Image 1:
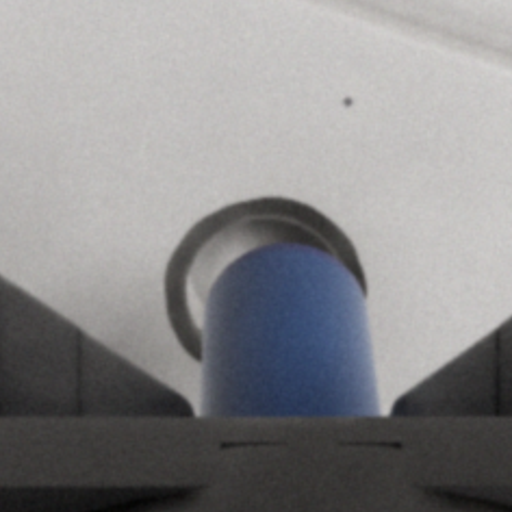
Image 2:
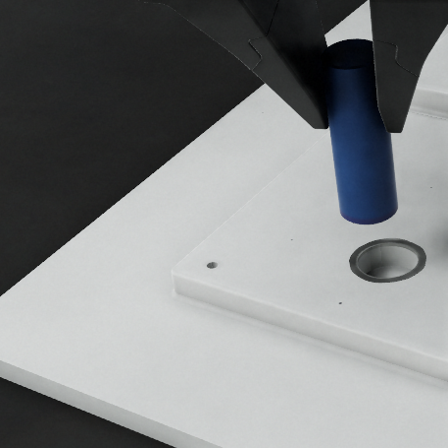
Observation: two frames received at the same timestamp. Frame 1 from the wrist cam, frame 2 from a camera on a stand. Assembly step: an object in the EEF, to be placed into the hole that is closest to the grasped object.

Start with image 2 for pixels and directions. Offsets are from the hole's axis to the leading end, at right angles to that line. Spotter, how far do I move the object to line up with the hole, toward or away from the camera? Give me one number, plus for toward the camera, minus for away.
-7 mm
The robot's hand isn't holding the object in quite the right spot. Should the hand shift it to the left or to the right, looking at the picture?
It should shift it to the right.
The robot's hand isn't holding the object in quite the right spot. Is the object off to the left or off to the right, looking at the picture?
It's off to the left.
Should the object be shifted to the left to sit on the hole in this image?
No
